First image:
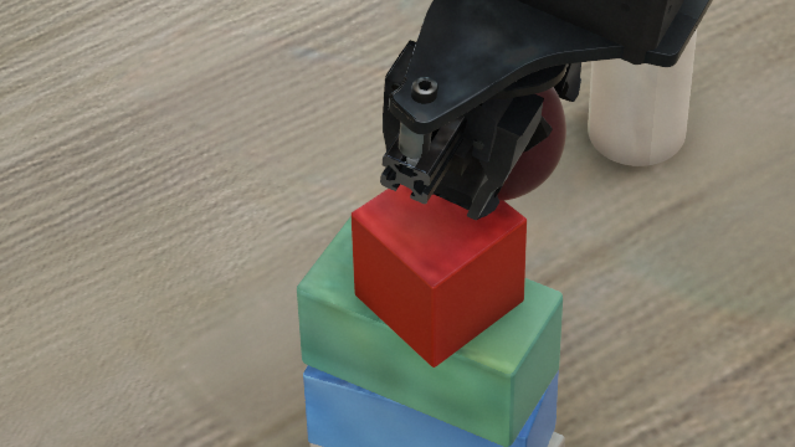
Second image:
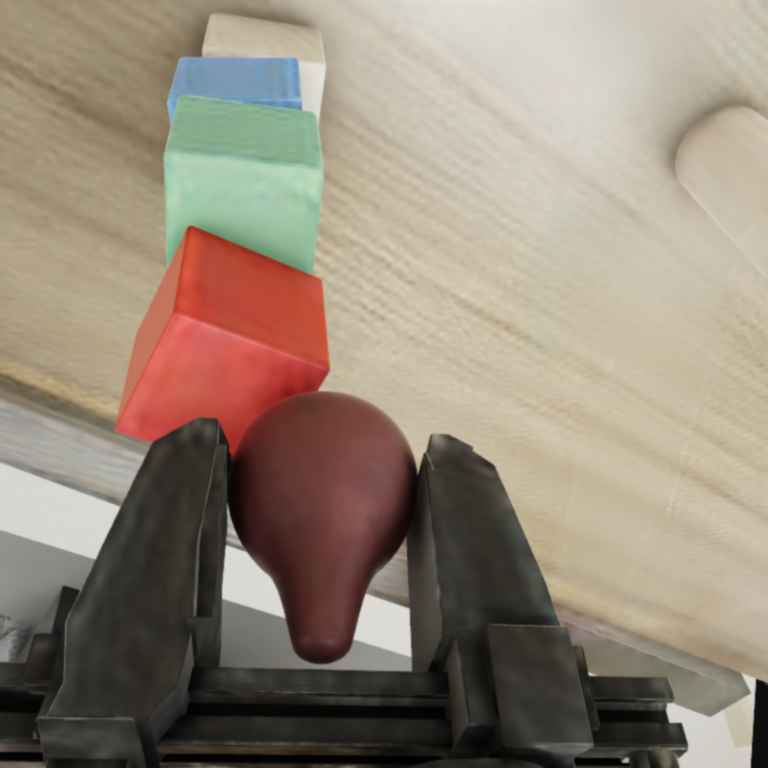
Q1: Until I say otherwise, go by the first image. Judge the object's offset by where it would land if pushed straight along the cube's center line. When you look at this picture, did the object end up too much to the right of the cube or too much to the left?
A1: right

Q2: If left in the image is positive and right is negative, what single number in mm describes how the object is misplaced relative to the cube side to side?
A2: -12.9 mm

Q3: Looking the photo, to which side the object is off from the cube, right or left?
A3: Right

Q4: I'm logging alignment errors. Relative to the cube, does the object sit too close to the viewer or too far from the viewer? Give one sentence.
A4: It sits too far from the viewer.

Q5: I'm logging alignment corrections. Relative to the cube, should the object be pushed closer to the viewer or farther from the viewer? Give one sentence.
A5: It should be pushed closer to the viewer.

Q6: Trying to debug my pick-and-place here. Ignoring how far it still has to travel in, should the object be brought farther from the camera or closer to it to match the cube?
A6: Closer

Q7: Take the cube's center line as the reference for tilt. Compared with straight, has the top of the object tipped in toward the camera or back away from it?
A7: It has tipped 3 degrees in toward the camera.

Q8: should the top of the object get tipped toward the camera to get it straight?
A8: no

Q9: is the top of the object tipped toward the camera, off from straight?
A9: yes
